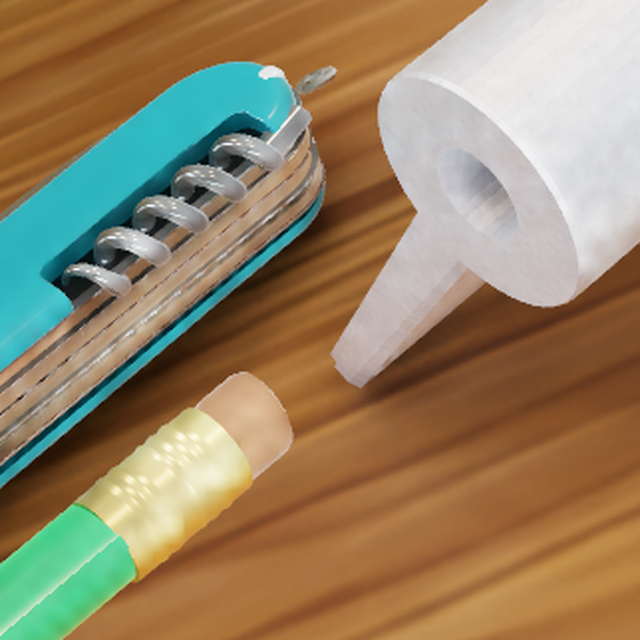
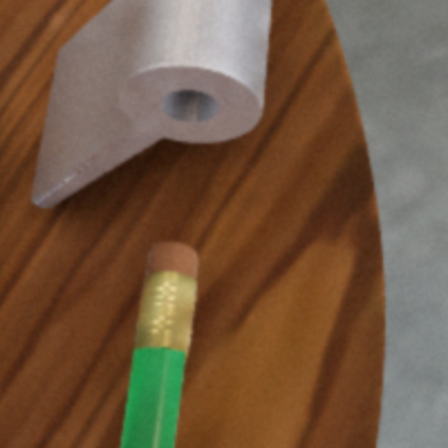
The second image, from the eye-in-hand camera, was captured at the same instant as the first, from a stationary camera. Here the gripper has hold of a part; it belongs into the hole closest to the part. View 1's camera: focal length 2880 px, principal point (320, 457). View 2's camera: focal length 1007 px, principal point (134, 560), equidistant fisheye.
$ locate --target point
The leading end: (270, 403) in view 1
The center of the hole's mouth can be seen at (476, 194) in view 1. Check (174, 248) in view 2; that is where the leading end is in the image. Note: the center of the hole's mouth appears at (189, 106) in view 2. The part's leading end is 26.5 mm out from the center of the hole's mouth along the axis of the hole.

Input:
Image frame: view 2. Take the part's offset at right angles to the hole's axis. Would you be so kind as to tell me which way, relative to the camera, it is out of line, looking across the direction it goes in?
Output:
Away from the camera

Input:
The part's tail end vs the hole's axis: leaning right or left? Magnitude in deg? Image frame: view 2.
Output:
0 deg

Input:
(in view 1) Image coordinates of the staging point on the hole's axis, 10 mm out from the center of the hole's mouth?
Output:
(396, 260)

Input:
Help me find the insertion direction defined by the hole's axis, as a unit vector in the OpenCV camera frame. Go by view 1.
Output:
[0.72, -0.61, 0.33]

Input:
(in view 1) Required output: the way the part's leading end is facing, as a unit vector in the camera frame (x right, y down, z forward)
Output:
[0.72, -0.62, 0.32]

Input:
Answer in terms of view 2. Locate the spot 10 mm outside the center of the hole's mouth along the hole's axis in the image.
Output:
(184, 154)

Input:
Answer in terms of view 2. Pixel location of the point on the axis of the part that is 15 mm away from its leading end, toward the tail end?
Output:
(163, 331)

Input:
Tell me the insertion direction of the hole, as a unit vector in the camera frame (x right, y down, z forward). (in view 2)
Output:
[0.12, -0.98, 0.12]

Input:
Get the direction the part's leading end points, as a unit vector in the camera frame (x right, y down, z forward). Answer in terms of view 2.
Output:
[0.13, -0.99, 0.11]

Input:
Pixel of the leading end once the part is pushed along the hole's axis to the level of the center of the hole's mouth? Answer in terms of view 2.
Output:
(190, 117)

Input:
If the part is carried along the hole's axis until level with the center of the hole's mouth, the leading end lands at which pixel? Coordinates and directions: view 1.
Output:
(484, 224)
